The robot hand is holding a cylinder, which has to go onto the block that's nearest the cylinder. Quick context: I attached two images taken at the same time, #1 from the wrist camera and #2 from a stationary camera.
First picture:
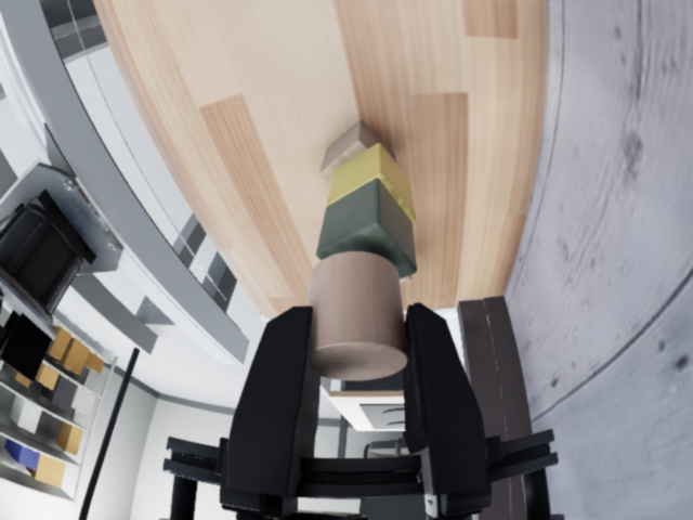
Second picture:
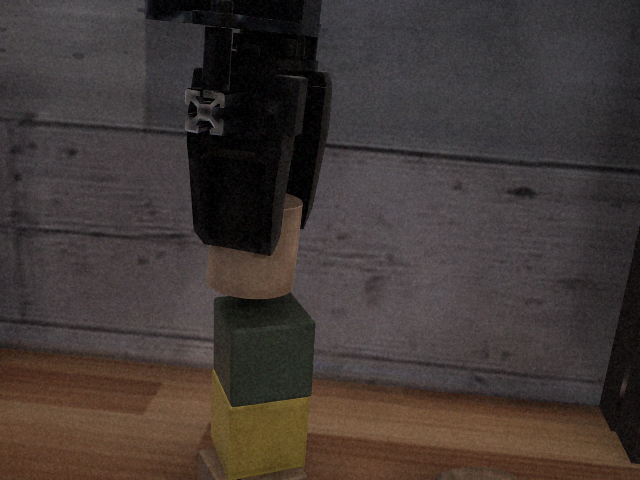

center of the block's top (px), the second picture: x=263, y=308
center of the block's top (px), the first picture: x=367, y=265
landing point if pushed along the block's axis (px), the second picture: x=249, y=311
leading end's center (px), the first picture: x=354, y=280

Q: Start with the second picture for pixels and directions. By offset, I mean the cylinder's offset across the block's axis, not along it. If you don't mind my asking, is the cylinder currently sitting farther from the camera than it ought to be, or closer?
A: closer

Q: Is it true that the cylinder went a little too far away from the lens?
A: No
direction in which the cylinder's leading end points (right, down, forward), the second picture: [-0.11, 0.96, 0.27]
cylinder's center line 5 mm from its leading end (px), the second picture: x=251, y=268
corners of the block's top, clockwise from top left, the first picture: x=313, y=256, x=377, y=224, x=419, y=274, x=359, y=296
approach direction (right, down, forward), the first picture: [0.07, -0.74, 0.67]
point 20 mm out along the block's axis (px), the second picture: x=266, y=252
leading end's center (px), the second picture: x=250, y=283
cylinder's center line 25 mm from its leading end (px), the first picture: x=355, y=353
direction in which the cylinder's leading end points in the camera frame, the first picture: [0.00, -0.76, 0.65]
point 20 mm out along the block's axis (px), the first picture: x=365, y=314
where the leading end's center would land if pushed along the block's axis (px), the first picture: x=356, y=257
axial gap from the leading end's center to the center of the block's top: 10.0 mm

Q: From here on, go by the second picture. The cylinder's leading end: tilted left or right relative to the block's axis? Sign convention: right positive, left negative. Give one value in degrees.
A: -3

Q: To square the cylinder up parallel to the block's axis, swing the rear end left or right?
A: left

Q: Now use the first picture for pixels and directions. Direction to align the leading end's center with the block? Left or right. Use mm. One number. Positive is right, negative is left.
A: +4.2

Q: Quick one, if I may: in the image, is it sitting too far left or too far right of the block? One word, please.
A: left

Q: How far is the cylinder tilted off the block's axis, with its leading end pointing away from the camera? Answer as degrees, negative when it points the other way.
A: -1

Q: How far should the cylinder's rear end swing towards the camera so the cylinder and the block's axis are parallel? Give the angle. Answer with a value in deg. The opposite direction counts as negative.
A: +1

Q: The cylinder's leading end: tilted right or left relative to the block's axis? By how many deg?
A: left, 4 degrees

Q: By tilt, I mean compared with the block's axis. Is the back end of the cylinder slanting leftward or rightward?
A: It slants rightward.
